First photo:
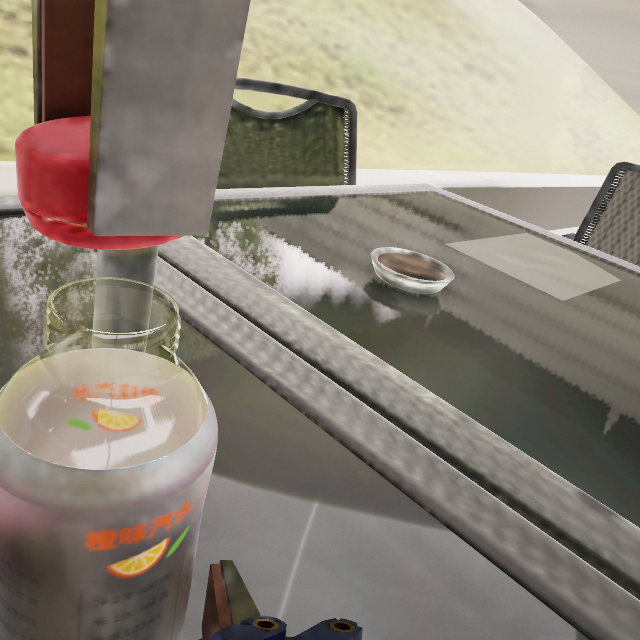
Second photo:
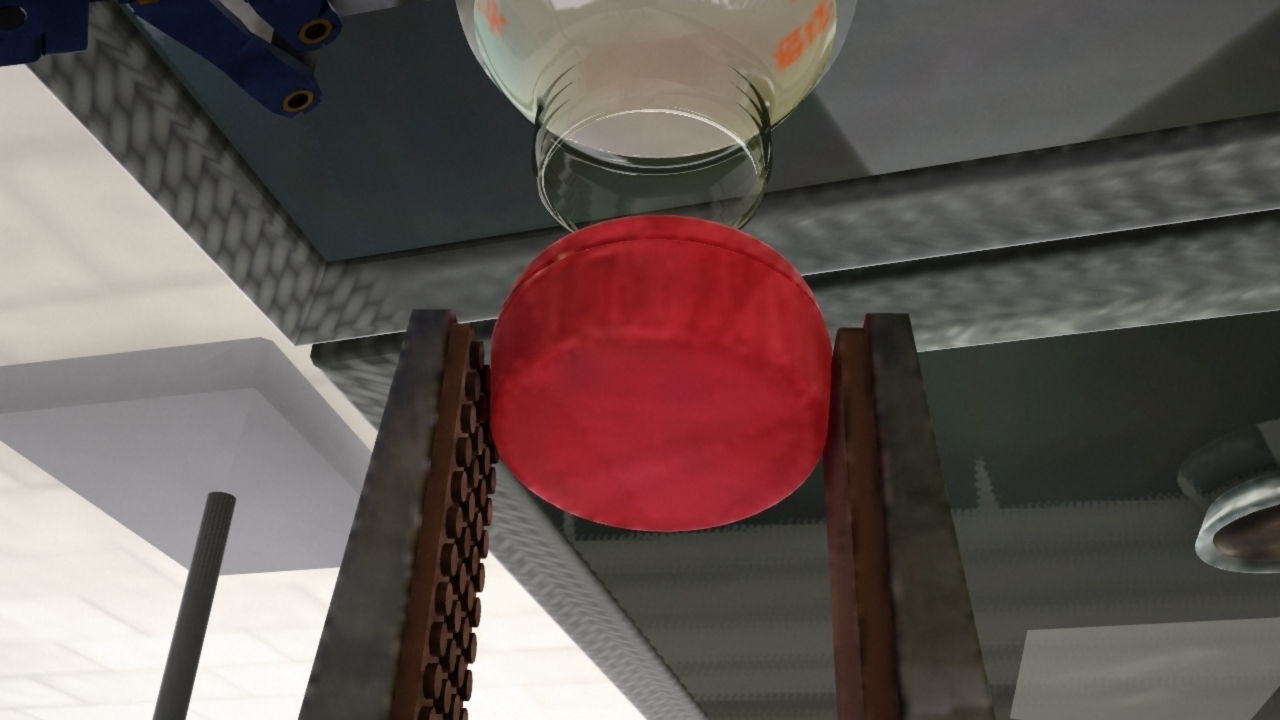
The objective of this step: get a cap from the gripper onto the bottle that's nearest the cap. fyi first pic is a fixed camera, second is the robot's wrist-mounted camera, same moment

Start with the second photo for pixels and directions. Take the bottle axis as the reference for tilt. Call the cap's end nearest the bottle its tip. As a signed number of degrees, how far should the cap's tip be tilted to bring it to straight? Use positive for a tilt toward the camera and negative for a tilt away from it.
+9°
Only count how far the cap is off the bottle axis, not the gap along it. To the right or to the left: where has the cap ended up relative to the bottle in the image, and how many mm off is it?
To the right, 1.6 mm
